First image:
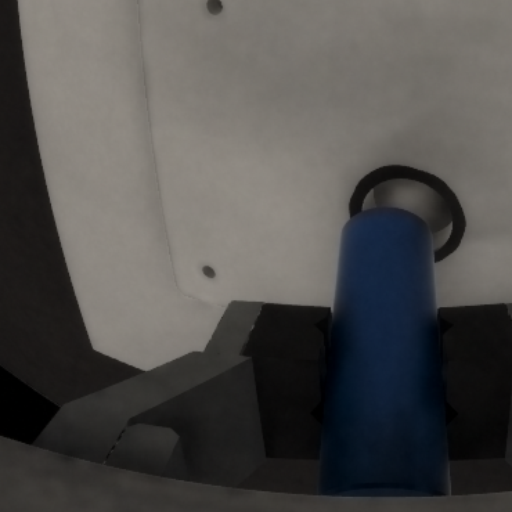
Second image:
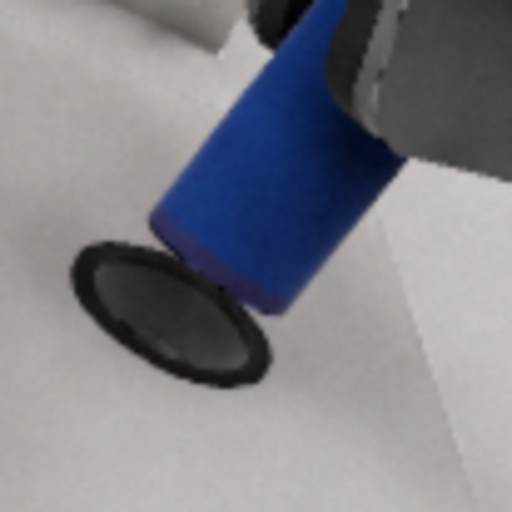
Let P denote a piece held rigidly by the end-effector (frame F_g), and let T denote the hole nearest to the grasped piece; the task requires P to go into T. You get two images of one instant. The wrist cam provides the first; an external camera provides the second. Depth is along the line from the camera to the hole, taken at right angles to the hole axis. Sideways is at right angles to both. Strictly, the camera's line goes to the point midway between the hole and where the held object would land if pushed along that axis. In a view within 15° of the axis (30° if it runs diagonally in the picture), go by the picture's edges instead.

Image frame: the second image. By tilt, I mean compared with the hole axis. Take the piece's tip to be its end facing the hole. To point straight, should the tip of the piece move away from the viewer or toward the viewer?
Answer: away
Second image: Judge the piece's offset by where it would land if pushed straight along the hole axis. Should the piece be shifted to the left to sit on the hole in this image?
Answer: Yes
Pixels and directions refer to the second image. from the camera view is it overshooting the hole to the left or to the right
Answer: to the right
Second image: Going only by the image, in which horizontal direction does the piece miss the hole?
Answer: Rightward
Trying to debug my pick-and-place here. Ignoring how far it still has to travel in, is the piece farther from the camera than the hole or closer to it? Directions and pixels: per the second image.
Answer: Closer
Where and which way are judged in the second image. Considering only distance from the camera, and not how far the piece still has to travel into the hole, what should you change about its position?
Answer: Move it farther from the camera
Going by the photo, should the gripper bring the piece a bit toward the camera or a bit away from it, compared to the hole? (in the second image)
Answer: A bit away from the camera, 1.8 mm.
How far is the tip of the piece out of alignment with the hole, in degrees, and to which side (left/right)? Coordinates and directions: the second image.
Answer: 5 degrees, left
